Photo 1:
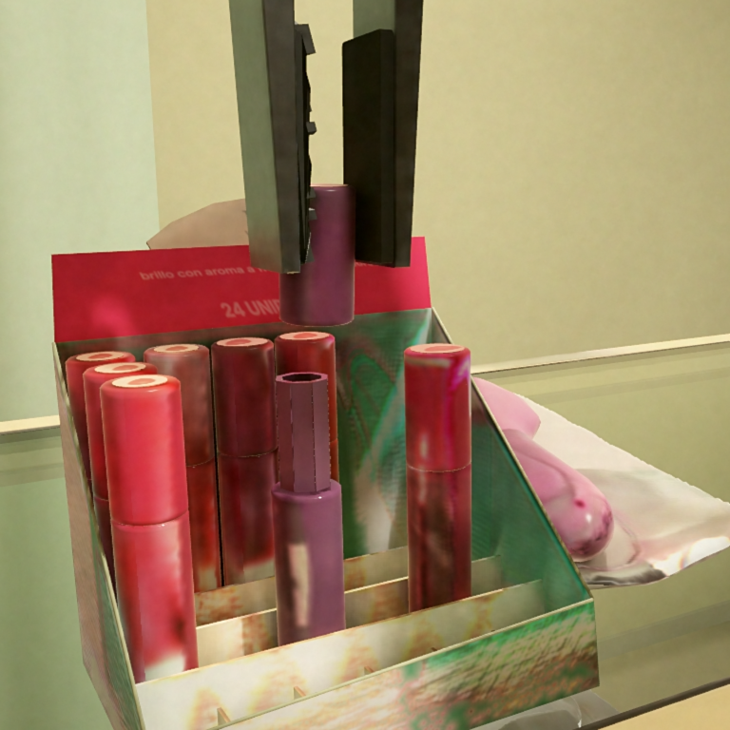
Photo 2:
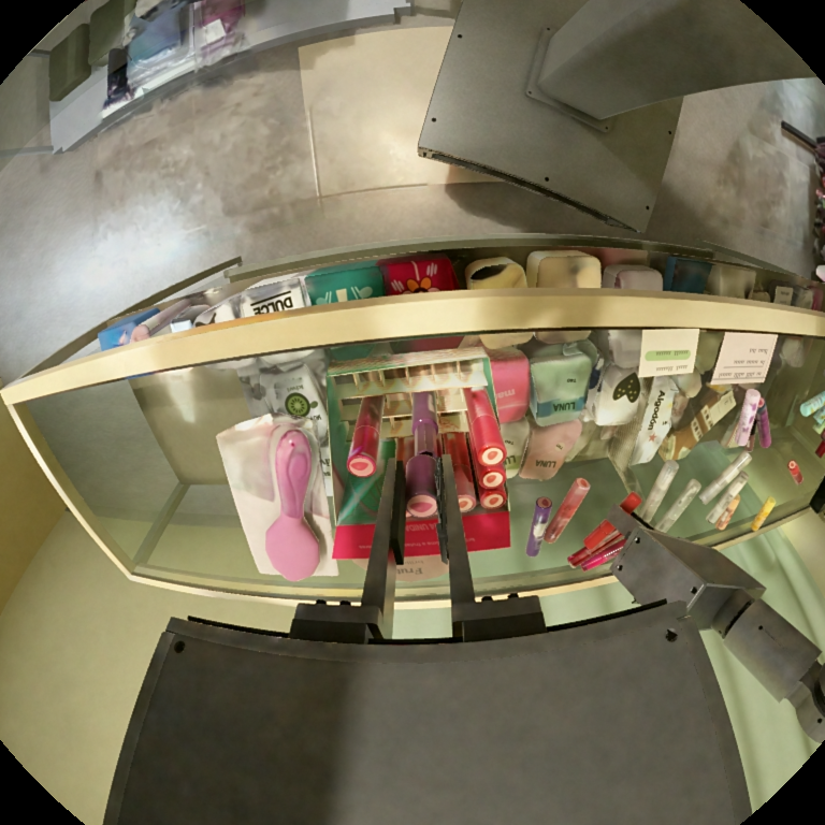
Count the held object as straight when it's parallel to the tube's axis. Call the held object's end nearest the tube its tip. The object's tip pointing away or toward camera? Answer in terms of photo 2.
away

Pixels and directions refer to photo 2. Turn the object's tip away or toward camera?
toward

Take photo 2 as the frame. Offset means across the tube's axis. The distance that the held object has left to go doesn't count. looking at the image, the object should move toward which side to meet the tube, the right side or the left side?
the right side

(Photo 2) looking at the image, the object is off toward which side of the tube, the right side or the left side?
the left side

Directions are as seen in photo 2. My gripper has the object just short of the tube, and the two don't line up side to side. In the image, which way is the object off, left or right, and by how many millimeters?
Left, 2.2 mm

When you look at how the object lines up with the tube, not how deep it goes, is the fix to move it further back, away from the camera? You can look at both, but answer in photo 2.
Yes

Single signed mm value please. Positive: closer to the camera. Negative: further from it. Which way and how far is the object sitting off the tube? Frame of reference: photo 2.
5.7

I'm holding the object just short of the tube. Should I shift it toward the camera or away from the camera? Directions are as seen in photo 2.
I should shift it away from the camera.
